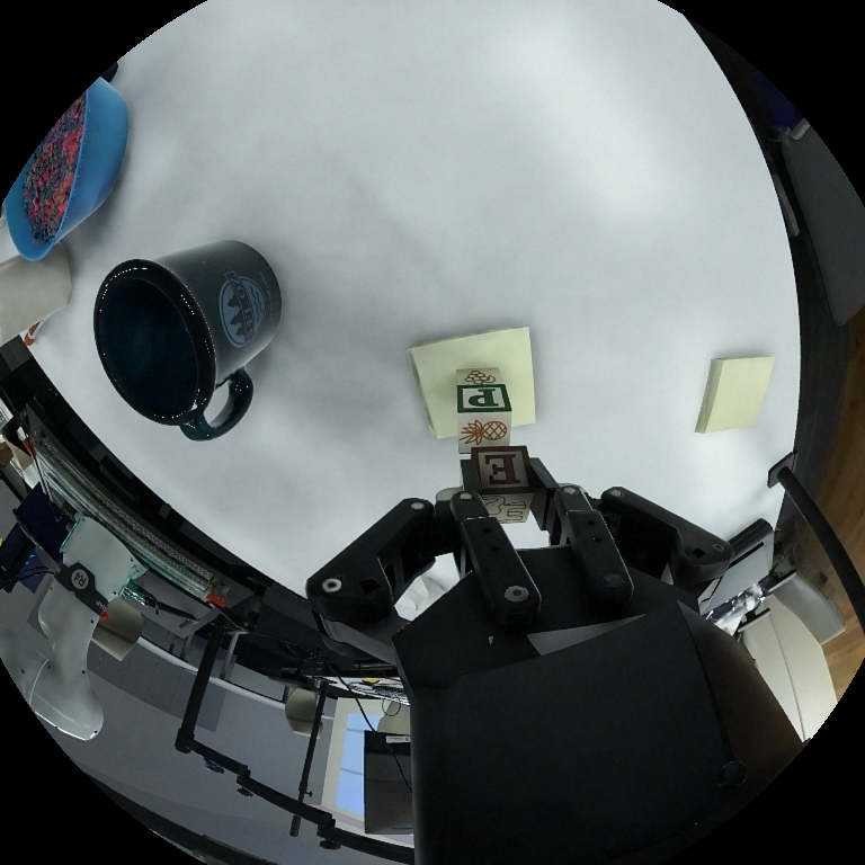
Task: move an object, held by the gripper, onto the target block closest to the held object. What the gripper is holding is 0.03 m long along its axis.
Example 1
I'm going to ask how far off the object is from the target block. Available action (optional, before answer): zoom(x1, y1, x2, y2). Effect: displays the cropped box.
zoom(420, 380, 600, 560)
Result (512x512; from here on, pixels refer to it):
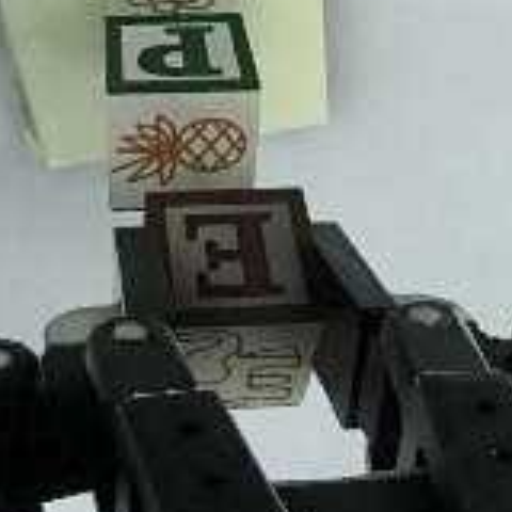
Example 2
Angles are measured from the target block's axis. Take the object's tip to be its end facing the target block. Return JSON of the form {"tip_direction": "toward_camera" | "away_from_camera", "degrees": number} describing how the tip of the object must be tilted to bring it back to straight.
{"tip_direction": "away_from_camera", "degrees": 9}
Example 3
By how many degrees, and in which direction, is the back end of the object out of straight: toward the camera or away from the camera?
9°, away from the camera
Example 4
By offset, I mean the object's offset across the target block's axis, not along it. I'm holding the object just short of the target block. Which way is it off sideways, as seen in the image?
Right.
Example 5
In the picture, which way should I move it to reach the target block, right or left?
left
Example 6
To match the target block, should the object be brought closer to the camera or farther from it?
Closer
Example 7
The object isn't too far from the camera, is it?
Yes, it is.
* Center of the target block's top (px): [183, 152]
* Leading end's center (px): [217, 239]
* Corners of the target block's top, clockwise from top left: [104, 90], [263, 86], [253, 209], [108, 213]
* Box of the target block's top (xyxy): [104, 86, 263, 213]
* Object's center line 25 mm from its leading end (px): [232, 348]
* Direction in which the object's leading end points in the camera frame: [0.01, -0.72, 0.70]
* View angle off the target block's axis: 37°
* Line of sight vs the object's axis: 52°
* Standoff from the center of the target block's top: 12.1 mm
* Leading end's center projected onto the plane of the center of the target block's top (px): [211, 199]
